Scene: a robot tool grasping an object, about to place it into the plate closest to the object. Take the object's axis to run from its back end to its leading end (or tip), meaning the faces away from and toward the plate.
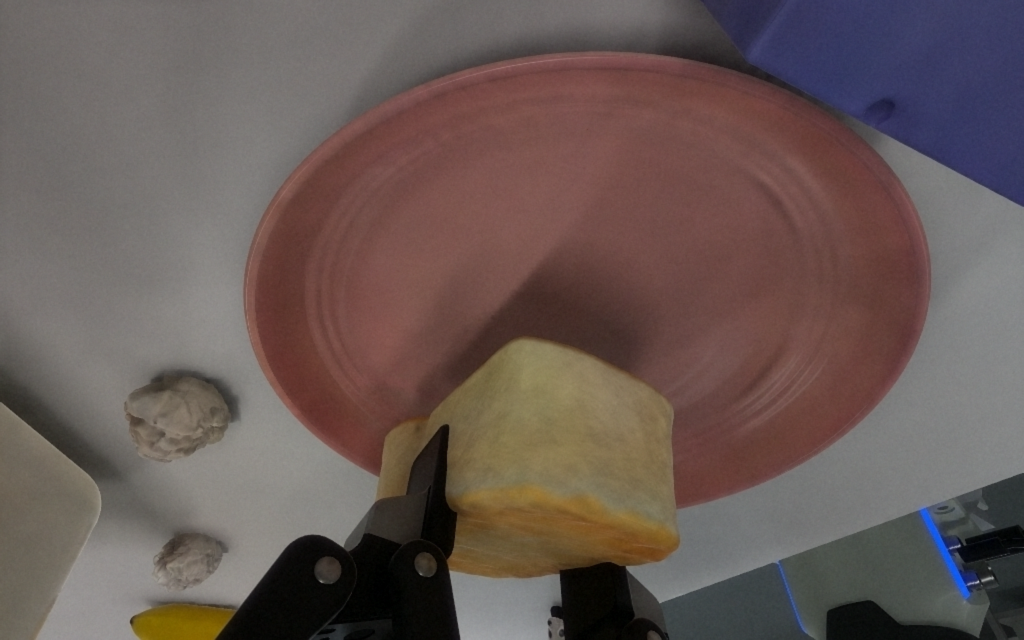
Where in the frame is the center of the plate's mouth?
(567,385)
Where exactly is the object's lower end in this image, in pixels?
(510,430)
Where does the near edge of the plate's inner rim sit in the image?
(591,68)
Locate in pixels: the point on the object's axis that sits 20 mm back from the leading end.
(499,492)
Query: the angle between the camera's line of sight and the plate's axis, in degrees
52
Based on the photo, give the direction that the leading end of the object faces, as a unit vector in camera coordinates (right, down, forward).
[0.17, -0.80, 0.58]
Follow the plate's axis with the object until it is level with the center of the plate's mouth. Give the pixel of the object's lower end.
(512,401)
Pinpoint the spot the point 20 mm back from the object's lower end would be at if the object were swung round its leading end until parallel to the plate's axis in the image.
(507,489)
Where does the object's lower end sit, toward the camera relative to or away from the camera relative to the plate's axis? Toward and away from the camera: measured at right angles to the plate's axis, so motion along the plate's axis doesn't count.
Away
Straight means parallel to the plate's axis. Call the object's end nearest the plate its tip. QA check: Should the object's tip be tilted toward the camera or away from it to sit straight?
The tip should be tilted 9° away from the camera.
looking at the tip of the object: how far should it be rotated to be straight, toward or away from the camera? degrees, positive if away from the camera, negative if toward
+9°
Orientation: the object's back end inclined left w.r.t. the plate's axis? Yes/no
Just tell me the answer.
Yes
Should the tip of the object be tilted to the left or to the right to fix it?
The tip should be tilted to the left.
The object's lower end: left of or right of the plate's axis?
Left
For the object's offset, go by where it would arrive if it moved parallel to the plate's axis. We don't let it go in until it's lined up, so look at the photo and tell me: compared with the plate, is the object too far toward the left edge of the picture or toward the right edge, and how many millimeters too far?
Toward the left edge, 17.8 mm
